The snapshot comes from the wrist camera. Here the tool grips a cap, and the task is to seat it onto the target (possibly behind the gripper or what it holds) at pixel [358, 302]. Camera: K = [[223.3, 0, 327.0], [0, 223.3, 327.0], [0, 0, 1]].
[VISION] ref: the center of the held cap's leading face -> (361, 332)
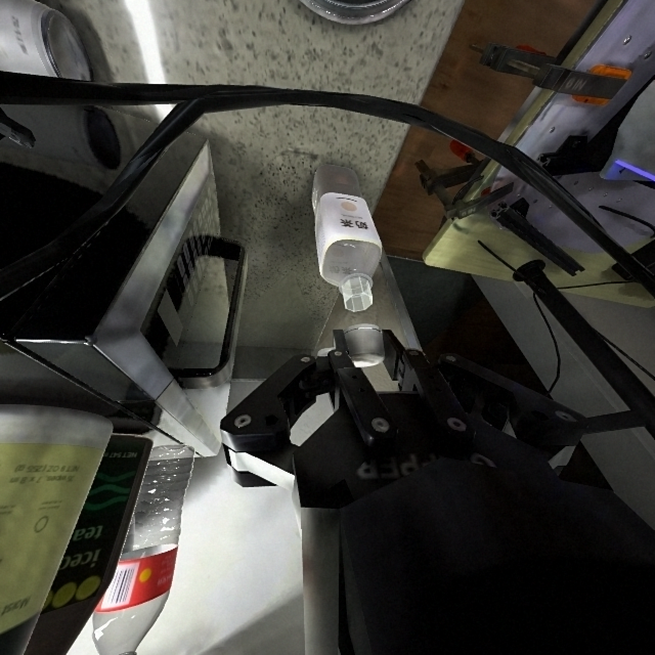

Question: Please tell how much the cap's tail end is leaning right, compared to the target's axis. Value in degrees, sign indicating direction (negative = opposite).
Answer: -6.5

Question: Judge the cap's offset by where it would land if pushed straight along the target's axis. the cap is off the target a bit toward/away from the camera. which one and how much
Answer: toward, 9.2 mm

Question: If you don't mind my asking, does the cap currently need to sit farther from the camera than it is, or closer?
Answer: farther

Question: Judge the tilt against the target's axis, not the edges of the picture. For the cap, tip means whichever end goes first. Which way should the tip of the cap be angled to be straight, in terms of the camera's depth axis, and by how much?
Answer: Away from the camera, 6.3°

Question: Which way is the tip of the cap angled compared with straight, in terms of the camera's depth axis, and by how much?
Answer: Toward the camera, 6.3°
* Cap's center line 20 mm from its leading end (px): (363, 358)
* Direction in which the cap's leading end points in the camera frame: [-0.01, -0.90, 0.44]
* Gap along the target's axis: 36.4 mm
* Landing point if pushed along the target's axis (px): (353, 297)
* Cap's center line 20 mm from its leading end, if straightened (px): (366, 356)
